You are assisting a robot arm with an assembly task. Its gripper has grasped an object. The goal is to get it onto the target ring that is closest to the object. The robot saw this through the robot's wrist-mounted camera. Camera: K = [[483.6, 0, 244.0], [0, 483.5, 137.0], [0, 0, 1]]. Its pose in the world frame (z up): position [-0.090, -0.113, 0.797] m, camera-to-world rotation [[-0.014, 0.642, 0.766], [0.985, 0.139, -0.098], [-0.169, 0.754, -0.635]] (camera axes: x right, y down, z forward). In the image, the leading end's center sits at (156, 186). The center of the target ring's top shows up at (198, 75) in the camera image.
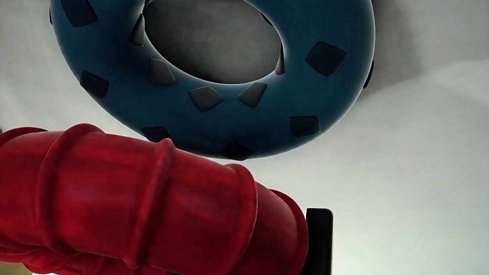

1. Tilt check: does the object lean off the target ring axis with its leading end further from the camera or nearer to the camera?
Nearer

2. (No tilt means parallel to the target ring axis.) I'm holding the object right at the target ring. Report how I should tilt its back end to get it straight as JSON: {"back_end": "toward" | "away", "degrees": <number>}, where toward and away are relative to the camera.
{"back_end": "toward", "degrees": 14}

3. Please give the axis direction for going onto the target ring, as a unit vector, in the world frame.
[0.00, 0.00, -1.00]

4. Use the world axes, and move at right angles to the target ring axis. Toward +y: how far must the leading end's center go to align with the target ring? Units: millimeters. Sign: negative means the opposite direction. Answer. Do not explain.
9

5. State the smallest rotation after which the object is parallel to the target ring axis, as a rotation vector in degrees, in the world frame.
[-1, -14, 0]

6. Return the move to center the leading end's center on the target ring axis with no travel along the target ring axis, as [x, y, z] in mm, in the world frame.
[-24.1, 8.5, 0.0]

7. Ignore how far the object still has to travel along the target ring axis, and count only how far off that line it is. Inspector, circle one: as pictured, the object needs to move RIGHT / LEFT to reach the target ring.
Right

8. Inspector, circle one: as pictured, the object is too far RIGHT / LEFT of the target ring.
Left

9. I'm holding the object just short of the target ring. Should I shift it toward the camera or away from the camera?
I should shift it toward the camera.
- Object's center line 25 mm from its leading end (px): (132, 272)
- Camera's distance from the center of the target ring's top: 14.0 cm
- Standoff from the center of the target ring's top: 24 mm
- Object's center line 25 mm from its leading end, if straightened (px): (129, 264)
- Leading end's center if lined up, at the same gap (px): (177, 138)
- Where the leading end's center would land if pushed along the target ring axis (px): (177, 126)
